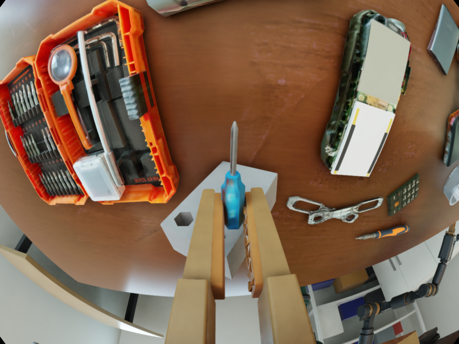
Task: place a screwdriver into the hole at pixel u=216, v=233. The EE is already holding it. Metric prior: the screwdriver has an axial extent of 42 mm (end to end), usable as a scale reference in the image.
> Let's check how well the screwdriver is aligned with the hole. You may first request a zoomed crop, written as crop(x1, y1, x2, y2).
crop(190, 130, 340, 280)
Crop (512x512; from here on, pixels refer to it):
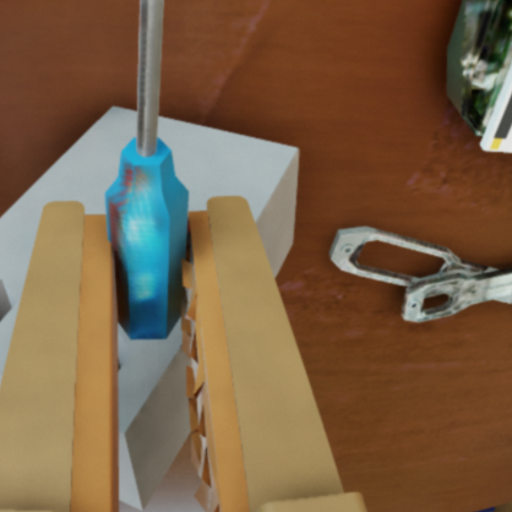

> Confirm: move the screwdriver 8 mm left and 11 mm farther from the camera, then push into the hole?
Not yet. Swing the screwdriver's tail end 4 degrees left and 4 degrees farther from the camera, pivoting on its leading end. Then make that move, and push it straight in.

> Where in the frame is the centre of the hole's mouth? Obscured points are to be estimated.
(90, 352)

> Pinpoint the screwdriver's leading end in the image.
(147, 319)

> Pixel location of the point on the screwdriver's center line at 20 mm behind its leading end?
(146, 191)

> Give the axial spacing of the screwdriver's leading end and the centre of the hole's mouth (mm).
18

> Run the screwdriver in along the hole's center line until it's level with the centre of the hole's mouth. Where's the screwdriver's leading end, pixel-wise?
(159, 403)

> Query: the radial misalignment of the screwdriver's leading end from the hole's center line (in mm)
14
